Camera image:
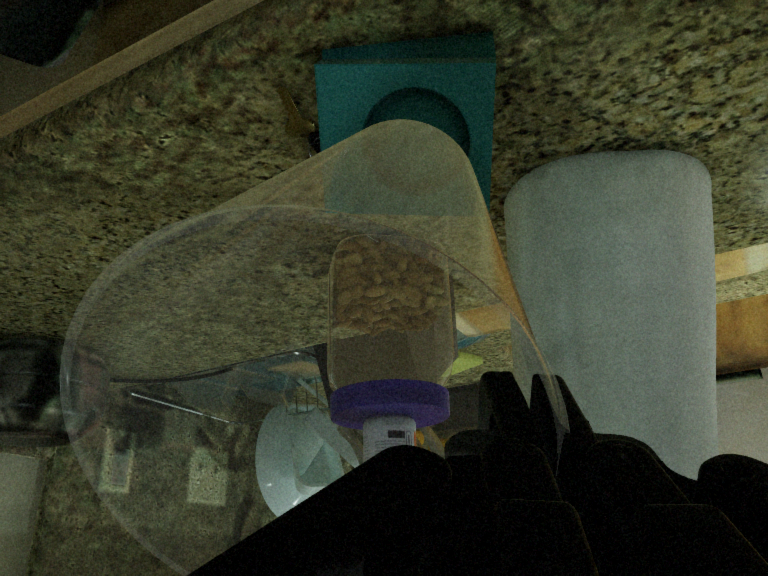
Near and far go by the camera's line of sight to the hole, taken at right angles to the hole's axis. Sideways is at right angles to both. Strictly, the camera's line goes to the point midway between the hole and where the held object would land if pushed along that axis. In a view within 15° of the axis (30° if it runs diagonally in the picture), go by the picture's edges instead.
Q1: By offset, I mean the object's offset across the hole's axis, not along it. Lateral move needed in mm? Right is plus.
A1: -3.8 mm
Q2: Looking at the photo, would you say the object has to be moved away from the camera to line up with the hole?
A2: Yes
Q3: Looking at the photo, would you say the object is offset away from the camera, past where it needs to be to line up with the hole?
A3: No
